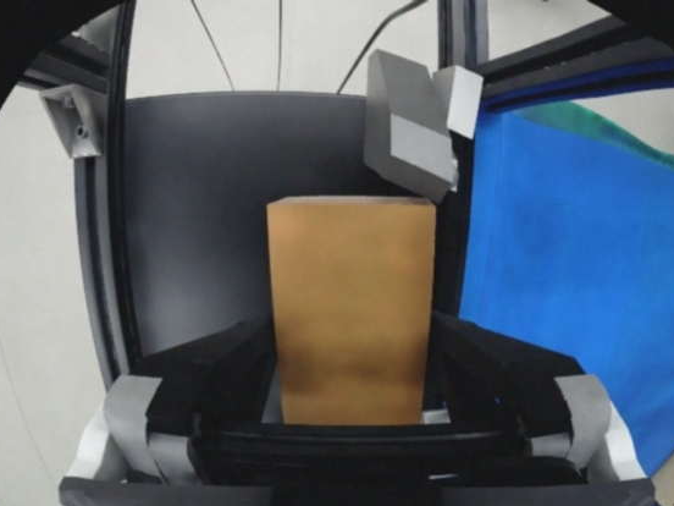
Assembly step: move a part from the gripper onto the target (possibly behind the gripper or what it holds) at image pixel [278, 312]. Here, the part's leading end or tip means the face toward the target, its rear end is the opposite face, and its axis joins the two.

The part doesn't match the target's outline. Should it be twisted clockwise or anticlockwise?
clockwise
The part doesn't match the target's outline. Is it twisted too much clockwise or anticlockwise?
anticlockwise
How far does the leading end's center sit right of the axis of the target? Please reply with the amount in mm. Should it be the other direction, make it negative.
38.6
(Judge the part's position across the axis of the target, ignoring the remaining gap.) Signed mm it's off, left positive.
-38.6 mm
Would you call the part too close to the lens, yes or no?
Yes
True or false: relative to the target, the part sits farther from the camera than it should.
False
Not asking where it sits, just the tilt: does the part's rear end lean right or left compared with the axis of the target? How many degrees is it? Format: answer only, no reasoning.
Left, 9 deg
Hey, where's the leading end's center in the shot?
(356, 309)
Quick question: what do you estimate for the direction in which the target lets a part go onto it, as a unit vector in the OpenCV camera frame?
[-0.12, -0.31, 0.94]
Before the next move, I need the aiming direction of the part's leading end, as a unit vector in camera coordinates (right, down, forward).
[0.03, -0.32, 0.95]
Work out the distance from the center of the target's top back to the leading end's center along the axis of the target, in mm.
23.1 mm
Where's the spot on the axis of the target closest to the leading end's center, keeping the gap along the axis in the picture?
(276, 329)
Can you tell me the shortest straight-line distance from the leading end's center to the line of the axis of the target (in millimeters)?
38.8 mm
